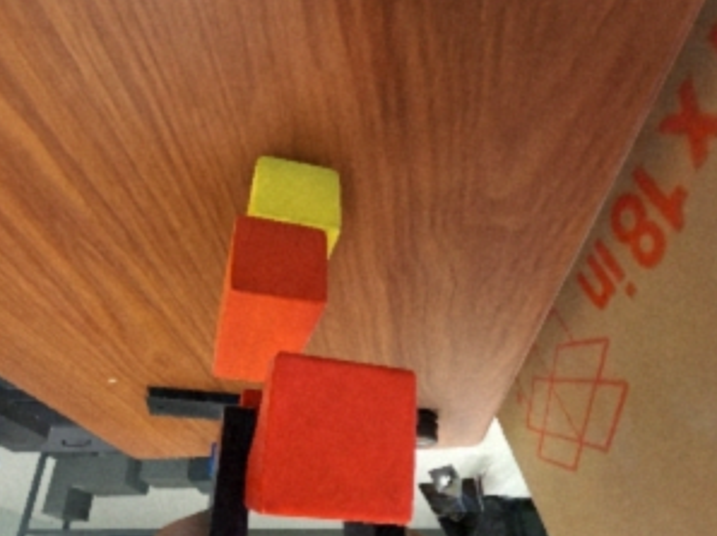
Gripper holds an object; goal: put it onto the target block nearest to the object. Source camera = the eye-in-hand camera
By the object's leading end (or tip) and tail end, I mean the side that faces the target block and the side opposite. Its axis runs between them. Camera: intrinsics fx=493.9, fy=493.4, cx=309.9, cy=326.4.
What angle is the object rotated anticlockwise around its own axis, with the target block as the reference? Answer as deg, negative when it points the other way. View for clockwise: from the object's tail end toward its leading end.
0
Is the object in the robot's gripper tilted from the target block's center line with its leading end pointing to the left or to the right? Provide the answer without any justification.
right
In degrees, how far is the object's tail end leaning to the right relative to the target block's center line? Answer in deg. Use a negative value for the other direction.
-3
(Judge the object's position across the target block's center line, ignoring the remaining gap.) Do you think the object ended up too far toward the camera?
Yes
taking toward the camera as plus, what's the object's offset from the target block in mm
+34 mm
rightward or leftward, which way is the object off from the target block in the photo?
rightward
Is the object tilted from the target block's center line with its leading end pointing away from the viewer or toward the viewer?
toward
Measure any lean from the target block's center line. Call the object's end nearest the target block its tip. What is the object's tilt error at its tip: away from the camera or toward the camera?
The tip is off by 14° toward the camera.
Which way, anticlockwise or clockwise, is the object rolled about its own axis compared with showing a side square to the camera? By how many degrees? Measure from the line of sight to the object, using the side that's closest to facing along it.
13° clockwise
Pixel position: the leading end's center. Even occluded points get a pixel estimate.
(312, 382)
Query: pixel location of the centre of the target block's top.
(262, 346)
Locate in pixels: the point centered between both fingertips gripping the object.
(303, 428)
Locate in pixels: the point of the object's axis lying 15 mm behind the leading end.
(307, 444)
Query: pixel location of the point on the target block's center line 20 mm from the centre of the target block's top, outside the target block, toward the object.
(258, 402)
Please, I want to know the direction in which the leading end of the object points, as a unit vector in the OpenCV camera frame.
[0.08, -0.95, 0.29]
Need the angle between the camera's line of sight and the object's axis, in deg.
80
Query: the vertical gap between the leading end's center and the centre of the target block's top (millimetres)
28
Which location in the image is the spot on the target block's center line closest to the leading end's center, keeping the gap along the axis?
(257, 426)
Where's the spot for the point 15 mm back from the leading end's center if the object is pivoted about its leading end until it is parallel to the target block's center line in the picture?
(311, 442)
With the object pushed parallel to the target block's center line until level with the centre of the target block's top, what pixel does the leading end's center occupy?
(312, 290)
